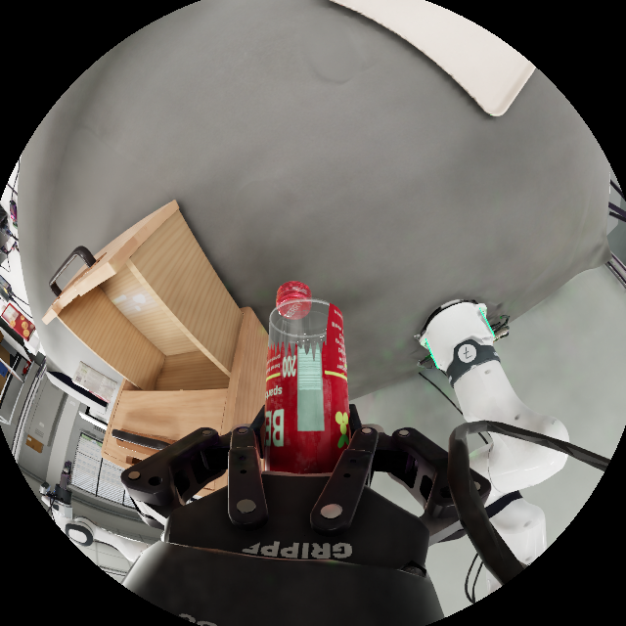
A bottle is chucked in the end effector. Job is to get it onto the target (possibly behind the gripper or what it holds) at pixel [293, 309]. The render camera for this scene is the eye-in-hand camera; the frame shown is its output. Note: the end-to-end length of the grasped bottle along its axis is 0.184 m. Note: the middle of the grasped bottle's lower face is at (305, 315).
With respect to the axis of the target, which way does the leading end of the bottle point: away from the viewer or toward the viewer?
Toward
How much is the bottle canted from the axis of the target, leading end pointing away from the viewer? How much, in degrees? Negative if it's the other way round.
-11
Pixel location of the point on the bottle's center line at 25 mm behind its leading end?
(306, 346)
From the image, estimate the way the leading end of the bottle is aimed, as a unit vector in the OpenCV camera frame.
[-0.02, -0.84, 0.54]
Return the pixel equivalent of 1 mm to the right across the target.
1.3
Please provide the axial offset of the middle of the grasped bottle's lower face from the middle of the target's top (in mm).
7
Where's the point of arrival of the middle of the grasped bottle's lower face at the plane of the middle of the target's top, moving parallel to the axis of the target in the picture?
(305, 309)
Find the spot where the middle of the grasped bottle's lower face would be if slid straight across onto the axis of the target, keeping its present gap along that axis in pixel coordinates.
(293, 315)
